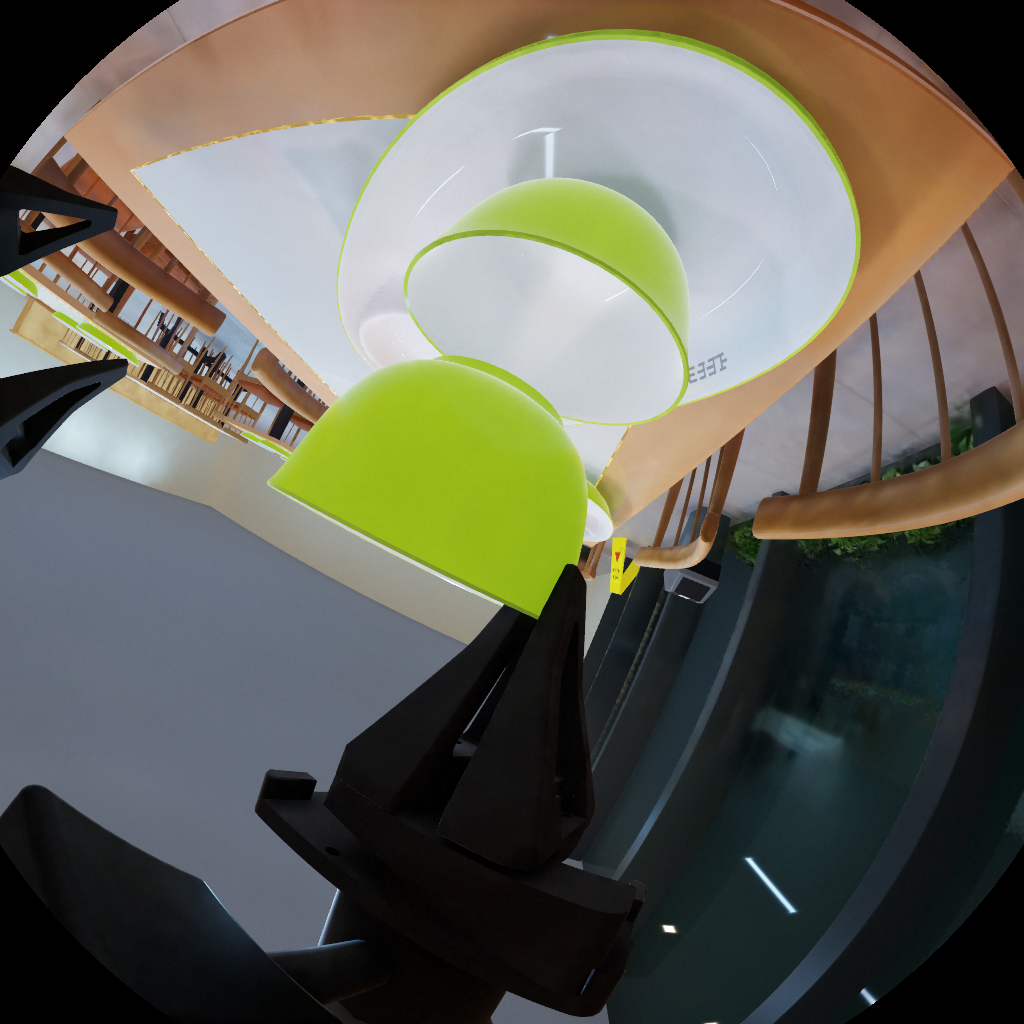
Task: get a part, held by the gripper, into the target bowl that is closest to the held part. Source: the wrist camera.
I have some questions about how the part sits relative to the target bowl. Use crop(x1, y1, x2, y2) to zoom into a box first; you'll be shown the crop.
crop(190, 90, 800, 700)
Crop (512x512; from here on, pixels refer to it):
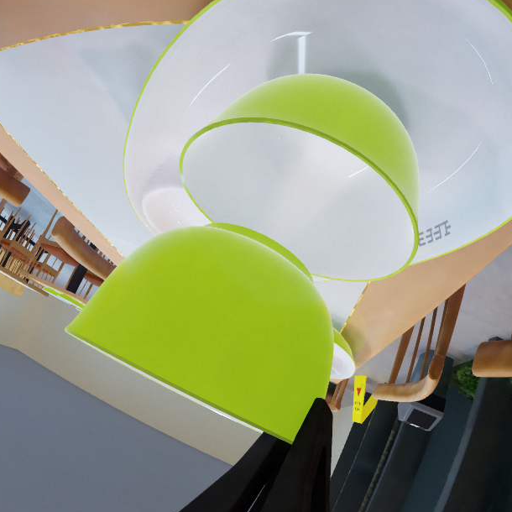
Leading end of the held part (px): (253, 265)
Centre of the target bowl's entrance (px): (291, 216)
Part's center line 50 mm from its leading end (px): (202, 362)
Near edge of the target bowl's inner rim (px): (332, 142)
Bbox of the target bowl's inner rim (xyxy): [182, 123, 413, 279]
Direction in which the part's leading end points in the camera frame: [0.41, -0.88, 0.22]
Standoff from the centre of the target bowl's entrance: 24 mm
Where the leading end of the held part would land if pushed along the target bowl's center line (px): (273, 223)

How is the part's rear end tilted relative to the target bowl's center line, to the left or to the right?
Left

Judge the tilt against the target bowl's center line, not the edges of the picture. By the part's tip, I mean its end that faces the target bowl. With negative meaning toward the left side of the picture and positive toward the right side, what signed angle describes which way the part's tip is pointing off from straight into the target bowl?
+3°

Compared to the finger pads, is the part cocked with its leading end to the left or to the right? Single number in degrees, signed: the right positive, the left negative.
+9

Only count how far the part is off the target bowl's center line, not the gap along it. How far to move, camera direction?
13 mm toward the camera.

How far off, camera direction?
13 mm too far from the camera.

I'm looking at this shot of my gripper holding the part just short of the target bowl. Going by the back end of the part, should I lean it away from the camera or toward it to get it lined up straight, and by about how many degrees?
Away from the camera, 4°

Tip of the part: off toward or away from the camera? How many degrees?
Away, 4°
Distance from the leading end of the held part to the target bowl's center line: 15 mm
